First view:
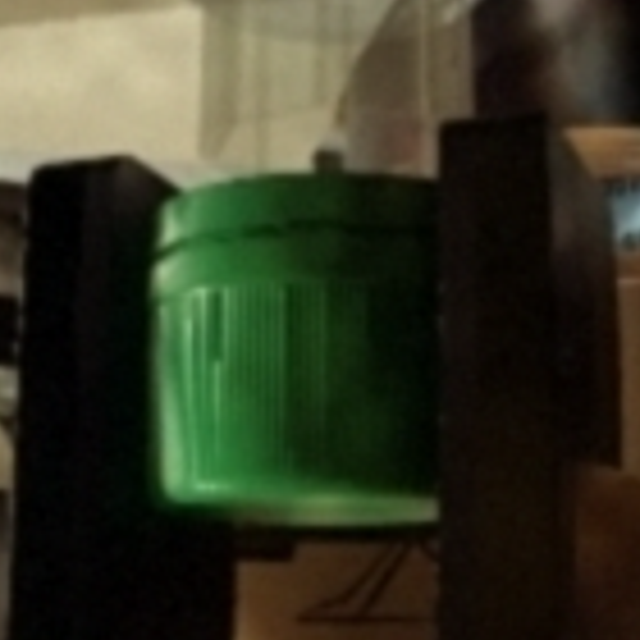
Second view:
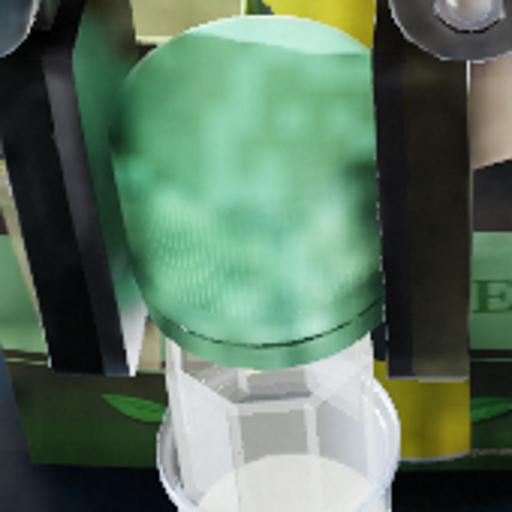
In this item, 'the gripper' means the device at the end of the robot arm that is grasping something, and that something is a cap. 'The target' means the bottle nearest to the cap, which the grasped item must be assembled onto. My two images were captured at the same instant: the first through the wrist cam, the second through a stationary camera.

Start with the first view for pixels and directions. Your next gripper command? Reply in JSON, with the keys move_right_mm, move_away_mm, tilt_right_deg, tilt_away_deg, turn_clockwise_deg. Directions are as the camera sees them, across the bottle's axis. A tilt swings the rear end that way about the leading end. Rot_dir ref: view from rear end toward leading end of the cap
{"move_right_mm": 0.5, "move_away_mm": 3.0, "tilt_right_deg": -1, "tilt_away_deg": -3, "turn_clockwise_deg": 0}
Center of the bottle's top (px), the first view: (335, 153)
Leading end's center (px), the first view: (328, 219)
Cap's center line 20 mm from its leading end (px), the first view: (329, 497)
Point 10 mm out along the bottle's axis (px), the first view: (334, 282)
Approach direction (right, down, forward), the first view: [0.03, -0.95, 0.30]
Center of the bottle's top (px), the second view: (268, 335)
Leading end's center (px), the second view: (273, 267)
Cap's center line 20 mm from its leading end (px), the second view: (253, 110)
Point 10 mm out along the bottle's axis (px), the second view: (259, 259)
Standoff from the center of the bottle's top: 6.1 mm
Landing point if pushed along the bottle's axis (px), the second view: (277, 313)
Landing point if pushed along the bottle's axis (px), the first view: (328, 139)
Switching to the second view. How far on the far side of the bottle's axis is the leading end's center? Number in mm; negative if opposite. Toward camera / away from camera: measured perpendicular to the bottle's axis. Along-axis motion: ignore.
2.8
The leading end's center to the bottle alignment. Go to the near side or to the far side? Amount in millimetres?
Near side, 2.8 mm
